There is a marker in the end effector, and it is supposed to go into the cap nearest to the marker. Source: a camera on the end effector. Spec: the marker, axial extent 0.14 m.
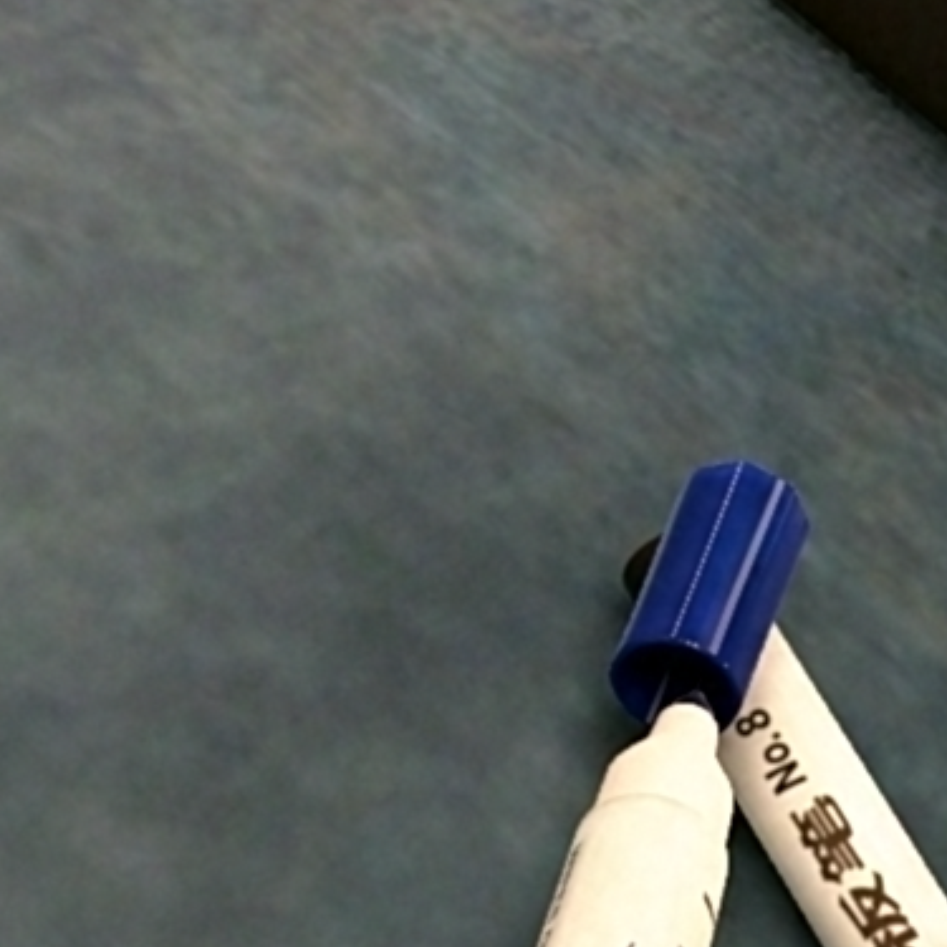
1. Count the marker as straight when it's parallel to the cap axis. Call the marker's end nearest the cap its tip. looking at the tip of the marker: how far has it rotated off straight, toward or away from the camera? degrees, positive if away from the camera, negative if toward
+11°
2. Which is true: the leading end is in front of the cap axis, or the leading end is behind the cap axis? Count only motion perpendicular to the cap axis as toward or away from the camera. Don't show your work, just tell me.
in front
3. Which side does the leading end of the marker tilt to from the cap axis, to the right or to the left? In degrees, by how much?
left, 3°
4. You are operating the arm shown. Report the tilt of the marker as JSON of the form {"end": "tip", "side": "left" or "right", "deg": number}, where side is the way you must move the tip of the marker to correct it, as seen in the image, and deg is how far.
{"end": "tip", "side": "right", "deg": 3}
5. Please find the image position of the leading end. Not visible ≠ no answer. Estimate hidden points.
[696, 697]
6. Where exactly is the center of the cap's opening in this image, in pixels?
[674, 690]
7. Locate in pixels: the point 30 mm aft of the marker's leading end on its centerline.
[643, 880]
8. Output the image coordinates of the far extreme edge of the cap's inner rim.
[660, 728]
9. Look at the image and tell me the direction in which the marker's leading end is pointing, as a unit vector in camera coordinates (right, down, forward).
[0.15, -0.47, 0.87]
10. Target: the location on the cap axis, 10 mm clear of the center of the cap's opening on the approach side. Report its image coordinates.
[648, 756]
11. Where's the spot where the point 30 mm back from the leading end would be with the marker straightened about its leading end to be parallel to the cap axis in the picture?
[612, 917]
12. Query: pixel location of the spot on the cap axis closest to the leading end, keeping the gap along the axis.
[668, 706]
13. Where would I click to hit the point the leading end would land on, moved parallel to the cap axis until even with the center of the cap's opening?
[702, 680]
